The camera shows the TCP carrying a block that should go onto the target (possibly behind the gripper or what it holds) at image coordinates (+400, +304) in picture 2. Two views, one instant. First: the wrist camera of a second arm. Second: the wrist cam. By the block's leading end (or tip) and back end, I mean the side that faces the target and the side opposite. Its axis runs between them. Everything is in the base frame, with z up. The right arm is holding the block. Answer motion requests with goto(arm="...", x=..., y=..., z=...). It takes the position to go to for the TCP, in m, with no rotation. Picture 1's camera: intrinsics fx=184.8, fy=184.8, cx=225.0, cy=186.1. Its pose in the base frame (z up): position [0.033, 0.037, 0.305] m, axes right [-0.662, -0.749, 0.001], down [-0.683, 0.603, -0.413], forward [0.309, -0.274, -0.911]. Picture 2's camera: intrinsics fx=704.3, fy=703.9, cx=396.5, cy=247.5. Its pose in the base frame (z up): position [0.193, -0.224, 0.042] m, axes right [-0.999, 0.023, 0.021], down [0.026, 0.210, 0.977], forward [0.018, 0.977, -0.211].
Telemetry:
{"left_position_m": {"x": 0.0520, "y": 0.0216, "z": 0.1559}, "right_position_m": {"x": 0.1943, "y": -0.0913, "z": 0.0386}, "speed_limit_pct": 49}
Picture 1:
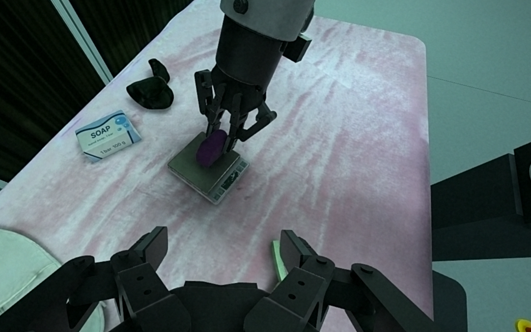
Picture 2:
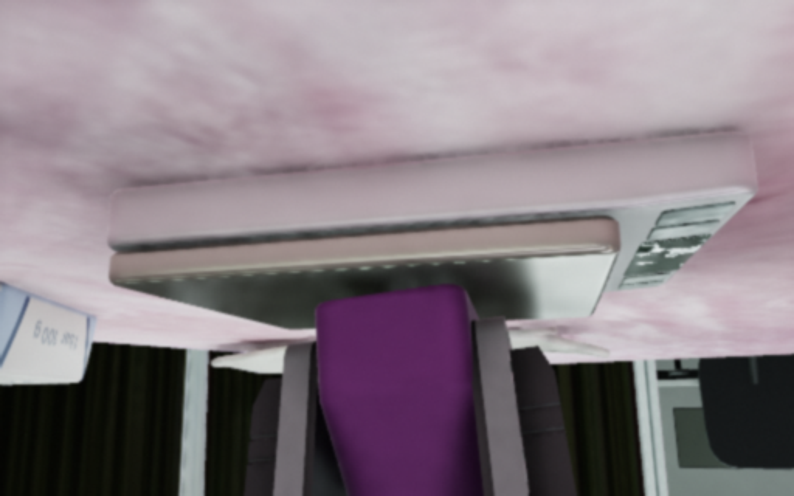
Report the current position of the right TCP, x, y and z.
{"x": 0.1943, "y": -0.0913, "z": 0.0386}
